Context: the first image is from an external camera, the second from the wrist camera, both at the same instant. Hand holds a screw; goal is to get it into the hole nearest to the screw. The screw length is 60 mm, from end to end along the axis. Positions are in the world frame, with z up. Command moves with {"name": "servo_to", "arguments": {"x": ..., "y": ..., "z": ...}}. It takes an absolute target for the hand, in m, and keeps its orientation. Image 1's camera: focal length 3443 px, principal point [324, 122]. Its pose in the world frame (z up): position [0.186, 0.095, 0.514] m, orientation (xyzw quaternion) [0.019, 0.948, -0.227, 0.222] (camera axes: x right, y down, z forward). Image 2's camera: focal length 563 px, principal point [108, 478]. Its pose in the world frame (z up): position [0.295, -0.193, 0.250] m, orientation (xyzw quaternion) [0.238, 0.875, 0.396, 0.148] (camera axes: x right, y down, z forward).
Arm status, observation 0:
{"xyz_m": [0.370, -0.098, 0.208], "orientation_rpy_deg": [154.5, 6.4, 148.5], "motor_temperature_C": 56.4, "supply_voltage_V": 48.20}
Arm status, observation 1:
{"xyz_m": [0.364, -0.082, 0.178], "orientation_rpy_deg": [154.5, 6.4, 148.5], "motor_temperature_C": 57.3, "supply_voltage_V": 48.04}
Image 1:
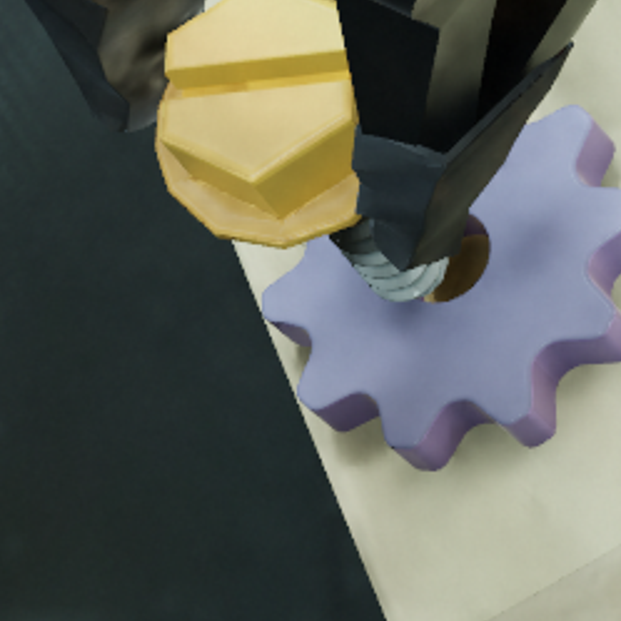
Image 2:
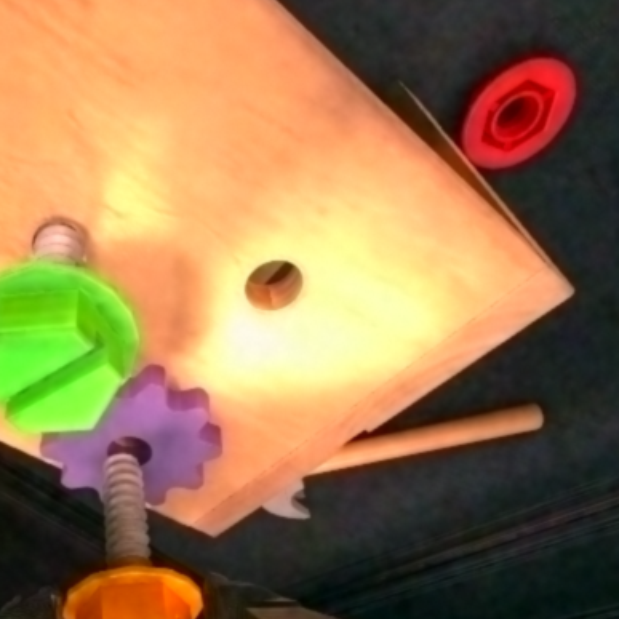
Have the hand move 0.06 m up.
{"name": "servo_to", "arguments": {"x": 0.364, "y": -0.082, "z": 0.238}}

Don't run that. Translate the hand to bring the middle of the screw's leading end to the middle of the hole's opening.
{"name": "servo_to", "arguments": {"x": 0.360, "y": -0.084, "z": 0.176}}

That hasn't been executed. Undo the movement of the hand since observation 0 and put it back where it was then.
{"name": "servo_to", "arguments": {"x": 0.370, "y": -0.098, "z": 0.208}}
